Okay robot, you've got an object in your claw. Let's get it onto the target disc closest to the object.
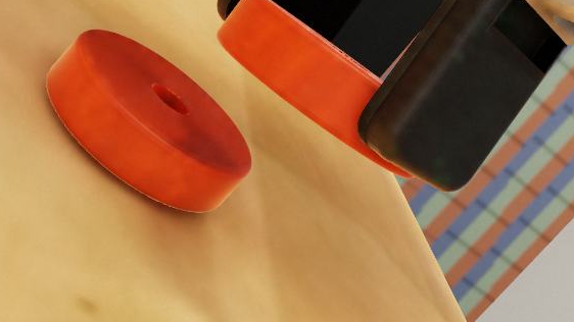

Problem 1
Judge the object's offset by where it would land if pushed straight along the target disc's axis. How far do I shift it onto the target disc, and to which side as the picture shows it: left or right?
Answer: 18.1 mm to the left

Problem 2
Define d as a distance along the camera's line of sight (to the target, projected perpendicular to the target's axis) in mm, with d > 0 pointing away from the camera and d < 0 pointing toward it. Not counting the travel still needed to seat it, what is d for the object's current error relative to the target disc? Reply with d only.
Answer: -16.6

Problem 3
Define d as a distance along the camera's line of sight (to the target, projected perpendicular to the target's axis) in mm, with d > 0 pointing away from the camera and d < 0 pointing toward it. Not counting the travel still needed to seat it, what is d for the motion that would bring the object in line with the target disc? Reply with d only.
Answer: 16.6

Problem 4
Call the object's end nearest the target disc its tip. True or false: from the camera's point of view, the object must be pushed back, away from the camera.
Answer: True

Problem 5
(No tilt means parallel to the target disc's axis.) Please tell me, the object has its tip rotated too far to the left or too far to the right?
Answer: Too far to the right.

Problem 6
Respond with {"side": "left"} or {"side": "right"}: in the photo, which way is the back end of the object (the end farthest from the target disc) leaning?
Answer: {"side": "left"}

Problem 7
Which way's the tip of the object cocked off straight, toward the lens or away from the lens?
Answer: Toward

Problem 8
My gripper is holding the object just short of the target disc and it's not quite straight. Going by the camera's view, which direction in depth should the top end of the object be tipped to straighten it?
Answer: Toward the camera

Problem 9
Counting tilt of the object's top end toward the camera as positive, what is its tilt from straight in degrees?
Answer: -6.9°
